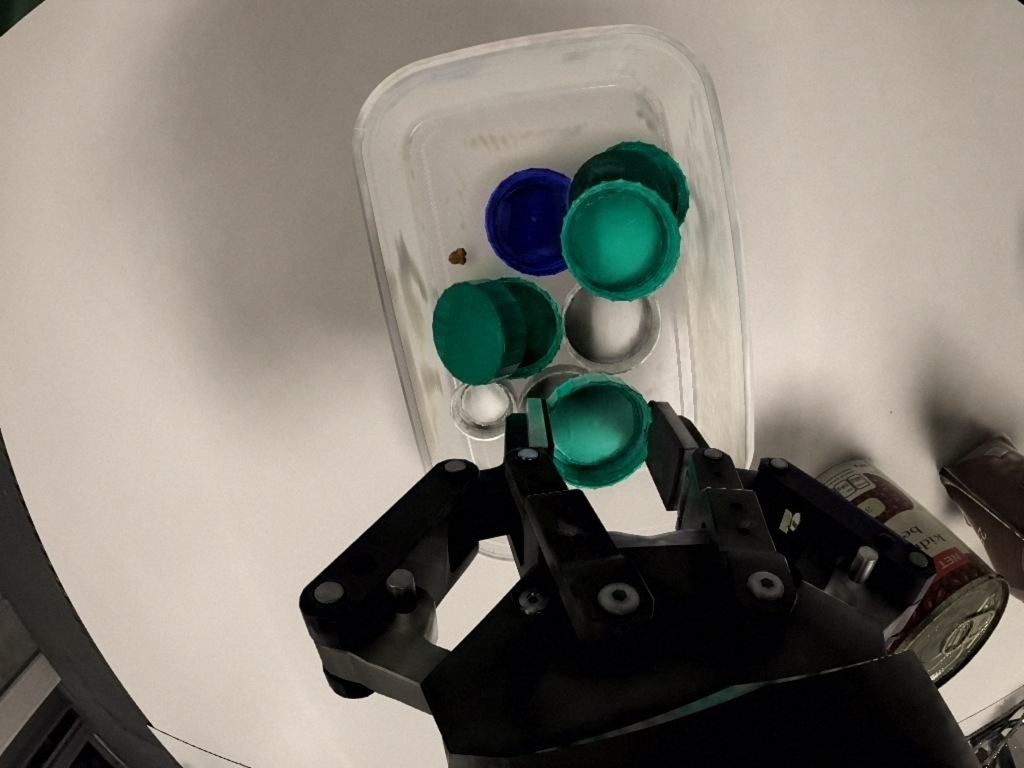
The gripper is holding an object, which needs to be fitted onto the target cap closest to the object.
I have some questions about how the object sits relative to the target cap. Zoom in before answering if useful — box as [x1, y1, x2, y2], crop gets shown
[470, 310, 680, 520]
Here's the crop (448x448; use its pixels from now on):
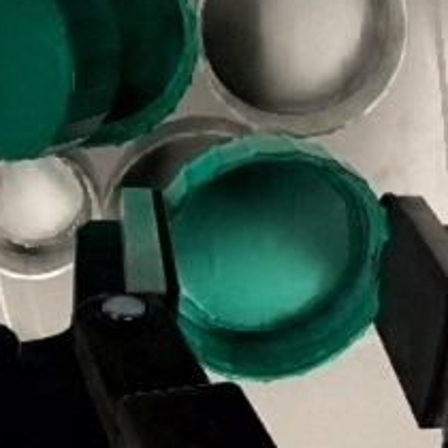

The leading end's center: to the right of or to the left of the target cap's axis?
right

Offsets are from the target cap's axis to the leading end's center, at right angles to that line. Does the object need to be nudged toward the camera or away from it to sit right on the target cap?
Away from it

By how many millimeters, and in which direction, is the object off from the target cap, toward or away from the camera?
3.7 mm toward the camera

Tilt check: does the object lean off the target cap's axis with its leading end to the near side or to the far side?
near side

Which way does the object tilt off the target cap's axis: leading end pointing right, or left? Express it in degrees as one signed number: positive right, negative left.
-2
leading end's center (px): (262, 242)
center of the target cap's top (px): (203, 229)
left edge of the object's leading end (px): (147, 268)
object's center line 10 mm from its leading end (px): (271, 268)
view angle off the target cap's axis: 22°
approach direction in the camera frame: [0.05, -0.30, 0.95]
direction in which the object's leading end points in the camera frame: [0.01, -0.34, 0.94]
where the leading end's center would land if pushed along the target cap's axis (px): (250, 201)
